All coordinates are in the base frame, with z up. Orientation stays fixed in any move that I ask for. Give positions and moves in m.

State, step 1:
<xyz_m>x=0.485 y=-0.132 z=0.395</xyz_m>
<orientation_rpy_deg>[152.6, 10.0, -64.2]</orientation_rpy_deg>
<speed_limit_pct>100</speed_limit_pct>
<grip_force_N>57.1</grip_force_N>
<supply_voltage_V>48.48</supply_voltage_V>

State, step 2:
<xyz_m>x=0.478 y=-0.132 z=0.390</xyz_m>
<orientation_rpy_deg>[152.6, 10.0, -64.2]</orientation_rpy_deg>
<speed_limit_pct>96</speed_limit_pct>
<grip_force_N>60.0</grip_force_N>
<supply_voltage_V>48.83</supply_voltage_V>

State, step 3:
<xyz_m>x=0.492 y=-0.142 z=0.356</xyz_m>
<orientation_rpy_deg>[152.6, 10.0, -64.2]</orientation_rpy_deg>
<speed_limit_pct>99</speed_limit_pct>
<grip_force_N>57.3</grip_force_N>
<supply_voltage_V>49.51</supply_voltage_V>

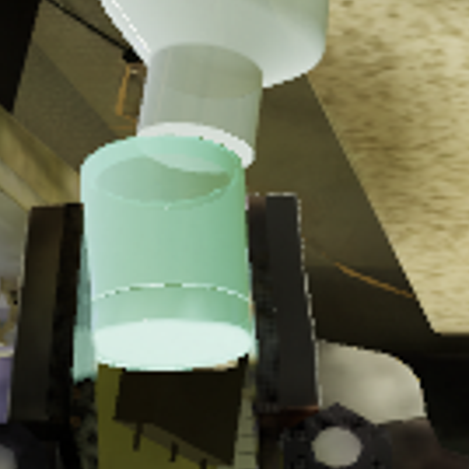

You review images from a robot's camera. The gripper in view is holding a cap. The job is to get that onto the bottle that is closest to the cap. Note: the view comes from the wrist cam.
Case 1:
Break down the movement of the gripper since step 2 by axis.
x=0.014 y=-0.010 z=-0.034
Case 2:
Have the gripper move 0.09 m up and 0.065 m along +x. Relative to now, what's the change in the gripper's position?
x=0.065 y=0.000 z=0.090
